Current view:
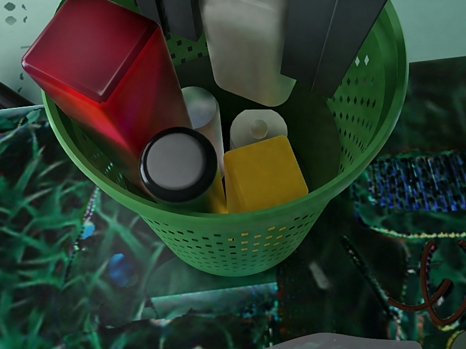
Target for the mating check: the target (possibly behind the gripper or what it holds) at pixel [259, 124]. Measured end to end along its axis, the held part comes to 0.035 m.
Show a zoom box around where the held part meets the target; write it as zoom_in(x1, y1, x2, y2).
zoom_in(140, 0, 360, 220)
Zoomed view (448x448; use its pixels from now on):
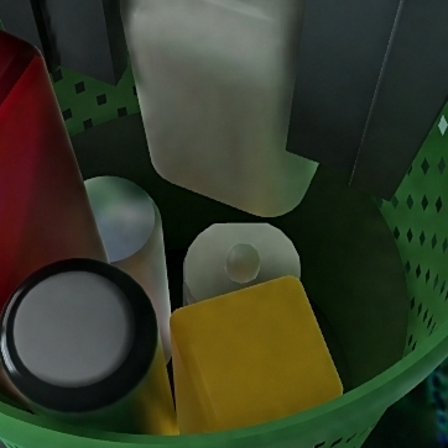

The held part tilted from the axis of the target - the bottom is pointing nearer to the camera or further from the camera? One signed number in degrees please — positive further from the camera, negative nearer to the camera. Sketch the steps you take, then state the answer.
If it were straight, the held part would be seen about 34° from end-on
It's seen about 30° from end-on
Its rear end leans 34 - 30 = 4° nearer to the camera, so its bottom points further from the camera
Answer: 4

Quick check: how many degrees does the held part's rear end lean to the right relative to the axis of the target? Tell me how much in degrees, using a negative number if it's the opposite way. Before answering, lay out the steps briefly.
Bottom at (243, 135)
20 mm back along its center line: (243, 42)
If it were straight, that would be at (249, 32)
The difference has a component of 5.1 px to the left
At about 8.98 px/mm, that's 5.1 / 8.98 = 0.6 mm
Its rear end leans asin(0.6 / 20) = 2° that way, so its bottom points to the right
Answer: -2

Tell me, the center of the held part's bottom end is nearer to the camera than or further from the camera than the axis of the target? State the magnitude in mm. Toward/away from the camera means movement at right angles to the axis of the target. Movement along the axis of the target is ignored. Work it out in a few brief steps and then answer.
Bottom at (243, 135), target at (243, 253)
Gap along the axis ≈ 36.5 mm
Pushed straight on, it lands at (235, 259)
Its miss has a component of 6.9 px nearer to the camera
Scale that way ≈ 5.23 px/mm
Offset = 6.9 / 5.23 = 1.3 mm
Answer: Nearer, 1.3 mm

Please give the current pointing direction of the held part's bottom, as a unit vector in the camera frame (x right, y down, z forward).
[0.06, 0.28, 0.96]

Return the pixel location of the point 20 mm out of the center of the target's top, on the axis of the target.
(247, 192)

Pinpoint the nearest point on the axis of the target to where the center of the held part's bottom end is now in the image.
(252, 128)
